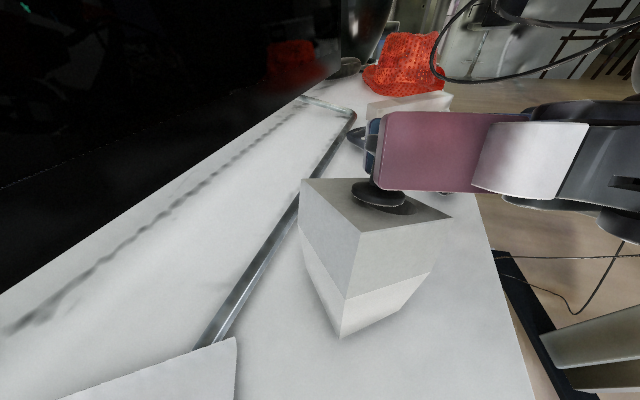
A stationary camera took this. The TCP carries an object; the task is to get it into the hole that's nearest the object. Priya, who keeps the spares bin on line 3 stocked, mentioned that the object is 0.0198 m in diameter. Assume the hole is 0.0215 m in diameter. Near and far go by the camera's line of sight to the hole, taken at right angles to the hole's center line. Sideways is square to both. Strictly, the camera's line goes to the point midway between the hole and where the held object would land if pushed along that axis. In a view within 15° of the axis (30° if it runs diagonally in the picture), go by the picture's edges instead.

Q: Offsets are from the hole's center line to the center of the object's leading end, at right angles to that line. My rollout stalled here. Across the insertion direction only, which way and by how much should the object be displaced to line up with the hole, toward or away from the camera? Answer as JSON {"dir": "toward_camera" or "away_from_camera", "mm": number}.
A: {"dir": "away_from_camera", "mm": 4}
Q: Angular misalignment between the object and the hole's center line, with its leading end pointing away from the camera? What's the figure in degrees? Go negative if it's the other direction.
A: 0
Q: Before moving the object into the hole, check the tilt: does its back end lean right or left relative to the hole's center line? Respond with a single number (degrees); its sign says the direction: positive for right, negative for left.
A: -1
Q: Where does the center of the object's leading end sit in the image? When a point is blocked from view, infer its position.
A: x=376, y=196
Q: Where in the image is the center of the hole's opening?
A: x=388, y=202
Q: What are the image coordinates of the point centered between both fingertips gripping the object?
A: x=372, y=148
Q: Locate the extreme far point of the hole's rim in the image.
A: x=390, y=194
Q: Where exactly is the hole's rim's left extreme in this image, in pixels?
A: x=362, y=196
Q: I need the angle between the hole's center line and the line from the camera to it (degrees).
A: 71
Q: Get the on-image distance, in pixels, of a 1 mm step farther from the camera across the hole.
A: 0.8
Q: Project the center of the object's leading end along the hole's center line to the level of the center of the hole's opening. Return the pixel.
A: x=374, y=202
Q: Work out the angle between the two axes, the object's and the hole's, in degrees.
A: 1
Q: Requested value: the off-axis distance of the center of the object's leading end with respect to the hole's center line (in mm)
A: 7
